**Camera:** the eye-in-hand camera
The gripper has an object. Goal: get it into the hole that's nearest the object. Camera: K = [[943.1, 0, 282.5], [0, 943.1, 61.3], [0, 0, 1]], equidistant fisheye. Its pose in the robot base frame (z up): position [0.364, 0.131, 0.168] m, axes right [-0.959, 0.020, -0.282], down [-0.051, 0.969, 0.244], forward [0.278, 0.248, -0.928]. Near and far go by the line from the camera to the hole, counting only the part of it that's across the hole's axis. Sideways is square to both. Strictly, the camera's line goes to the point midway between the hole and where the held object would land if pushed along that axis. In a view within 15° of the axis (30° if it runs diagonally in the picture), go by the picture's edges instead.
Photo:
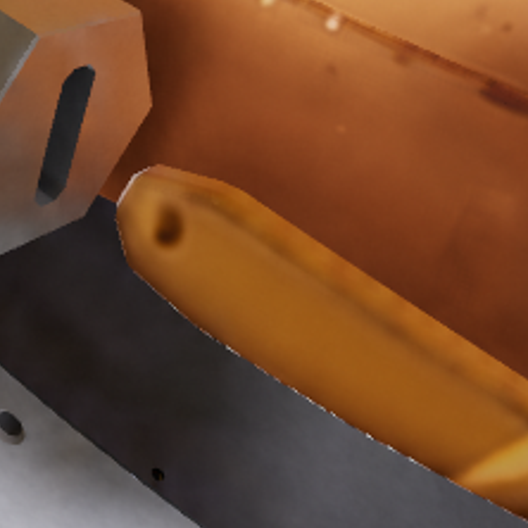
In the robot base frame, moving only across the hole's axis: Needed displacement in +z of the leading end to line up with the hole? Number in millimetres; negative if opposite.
9.5
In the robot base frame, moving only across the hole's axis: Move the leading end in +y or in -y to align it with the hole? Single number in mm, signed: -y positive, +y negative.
9.1
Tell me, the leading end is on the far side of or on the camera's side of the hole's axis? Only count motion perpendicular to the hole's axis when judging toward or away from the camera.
Far side
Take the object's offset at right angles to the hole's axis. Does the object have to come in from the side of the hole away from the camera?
Yes
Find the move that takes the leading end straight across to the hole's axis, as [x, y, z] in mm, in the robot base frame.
[-1.3, -9.1, 9.5]
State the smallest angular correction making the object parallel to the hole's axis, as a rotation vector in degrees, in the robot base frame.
[0, 0, 1]
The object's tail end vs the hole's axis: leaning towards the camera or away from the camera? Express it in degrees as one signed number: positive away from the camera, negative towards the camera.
0
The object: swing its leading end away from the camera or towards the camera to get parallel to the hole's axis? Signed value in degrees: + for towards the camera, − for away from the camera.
0
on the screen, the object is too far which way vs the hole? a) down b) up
a
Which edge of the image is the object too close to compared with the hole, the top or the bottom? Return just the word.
bottom
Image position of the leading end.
[124, 194]
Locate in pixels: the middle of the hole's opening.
[63, 138]
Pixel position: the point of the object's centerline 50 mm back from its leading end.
[365, 358]
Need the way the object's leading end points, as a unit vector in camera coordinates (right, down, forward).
[-0.80, -0.47, 0.37]
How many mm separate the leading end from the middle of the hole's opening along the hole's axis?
8.7 mm
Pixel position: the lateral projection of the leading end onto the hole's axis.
[101, 164]
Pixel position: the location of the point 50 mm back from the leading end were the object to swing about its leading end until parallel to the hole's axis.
[367, 356]
